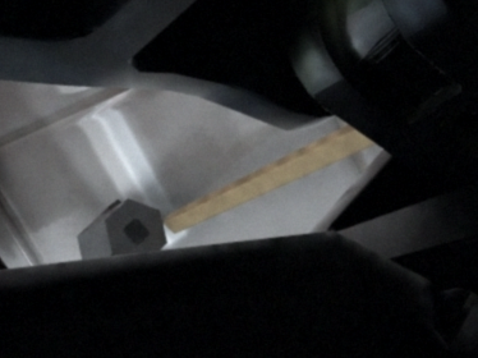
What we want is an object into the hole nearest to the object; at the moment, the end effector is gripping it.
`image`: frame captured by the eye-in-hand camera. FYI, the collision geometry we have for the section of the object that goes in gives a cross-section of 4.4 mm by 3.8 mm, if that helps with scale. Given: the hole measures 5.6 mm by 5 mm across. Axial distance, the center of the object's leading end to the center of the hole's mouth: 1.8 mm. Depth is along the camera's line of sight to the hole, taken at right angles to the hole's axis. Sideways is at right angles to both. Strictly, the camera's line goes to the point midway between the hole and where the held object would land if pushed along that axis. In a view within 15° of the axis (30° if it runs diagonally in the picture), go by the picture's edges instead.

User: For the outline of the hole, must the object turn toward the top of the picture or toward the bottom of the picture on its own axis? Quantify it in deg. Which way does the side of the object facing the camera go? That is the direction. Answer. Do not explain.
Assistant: up, 9°

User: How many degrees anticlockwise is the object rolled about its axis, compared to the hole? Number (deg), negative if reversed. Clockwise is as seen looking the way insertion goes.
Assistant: 9

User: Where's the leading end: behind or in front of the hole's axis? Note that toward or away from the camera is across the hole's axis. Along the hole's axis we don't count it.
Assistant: behind

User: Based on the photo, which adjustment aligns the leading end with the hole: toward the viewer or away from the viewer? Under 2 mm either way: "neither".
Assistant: toward

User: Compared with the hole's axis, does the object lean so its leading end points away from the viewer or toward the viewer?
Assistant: toward
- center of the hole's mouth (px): (136, 231)
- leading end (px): (172, 223)
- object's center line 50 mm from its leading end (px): (294, 165)
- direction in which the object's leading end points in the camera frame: [-0.57, 0.25, 0.78]
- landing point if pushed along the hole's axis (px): (170, 224)
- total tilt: 9°
